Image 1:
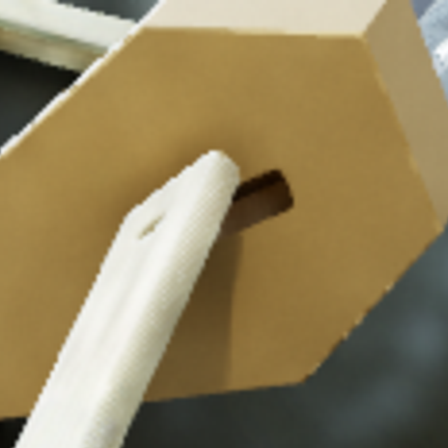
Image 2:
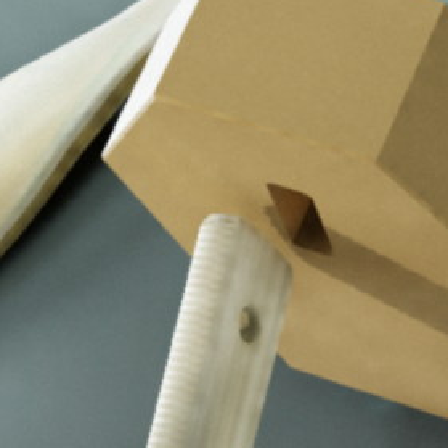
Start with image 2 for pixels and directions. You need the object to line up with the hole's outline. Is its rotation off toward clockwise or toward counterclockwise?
It's off toward counterclockwise.

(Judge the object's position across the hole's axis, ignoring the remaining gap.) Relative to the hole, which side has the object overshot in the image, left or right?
Left

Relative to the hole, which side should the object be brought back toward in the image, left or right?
Right

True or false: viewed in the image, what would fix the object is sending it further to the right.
True

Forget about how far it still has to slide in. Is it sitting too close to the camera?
No

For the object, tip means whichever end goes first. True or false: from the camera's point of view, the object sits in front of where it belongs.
False

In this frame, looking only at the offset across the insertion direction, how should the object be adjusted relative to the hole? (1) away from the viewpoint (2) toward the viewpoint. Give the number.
2

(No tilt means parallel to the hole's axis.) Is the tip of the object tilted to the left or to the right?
The tip is tilted to the left.

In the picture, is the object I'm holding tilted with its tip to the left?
Yes

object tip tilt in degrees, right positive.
-9
